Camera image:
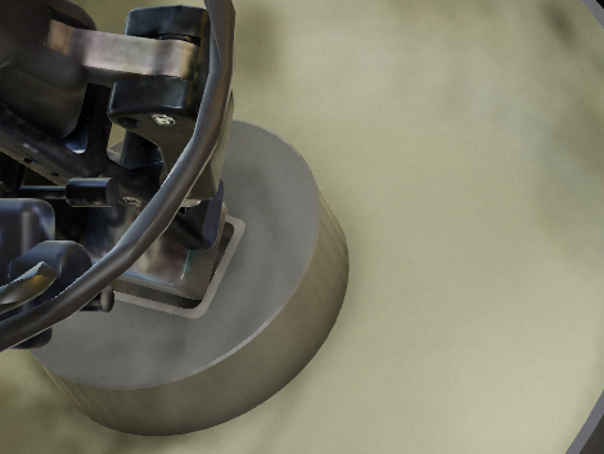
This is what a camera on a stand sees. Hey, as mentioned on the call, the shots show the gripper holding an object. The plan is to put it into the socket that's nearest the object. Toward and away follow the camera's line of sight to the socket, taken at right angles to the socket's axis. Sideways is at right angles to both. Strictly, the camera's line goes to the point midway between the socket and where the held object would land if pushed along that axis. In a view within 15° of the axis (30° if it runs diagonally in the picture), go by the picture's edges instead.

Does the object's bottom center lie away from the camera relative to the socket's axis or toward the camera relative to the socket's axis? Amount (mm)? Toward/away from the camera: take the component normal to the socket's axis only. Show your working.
Bottom at (160, 230), socket at (162, 247)
Gap along the axis ≈ 8.0 mm
Pushed straight in, it lands at (170, 247)
Its miss has a component of 4.6 px toward the camera
Scale that way ≈ 2.46 px/mm
Offset = 4.6 / 2.46 = 1.9 mm
Answer: Toward, 1.9 mm
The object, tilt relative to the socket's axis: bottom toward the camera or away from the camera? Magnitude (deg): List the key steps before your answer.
Bottom at (160, 230)
10 mm back along its center line: (144, 220)
If it were straight, that would be at (146, 210)
The difference has a component of 6.3 px toward the camera
At about 2.48 px/mm, that's 6.3 / 2.48 = 2.5 mm
Its tail end leans asin(2.5 / 10) = 14° that way, so its bottom points away from the camera
Answer: Away, 14 deg
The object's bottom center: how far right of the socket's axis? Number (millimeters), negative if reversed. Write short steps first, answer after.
Bottom at (160, 230), socket at (162, 247)
Gap along the axis ≈ 8.0 mm
Pushed straight in, it lands at (170, 247)
Its miss has a component of 7.6 px right
Scale that way ≈ 3.43 px/mm
Offset = 7.6 / 3.43 = 2.2 mm
Answer: 2.2
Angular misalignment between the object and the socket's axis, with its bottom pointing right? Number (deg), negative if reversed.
12
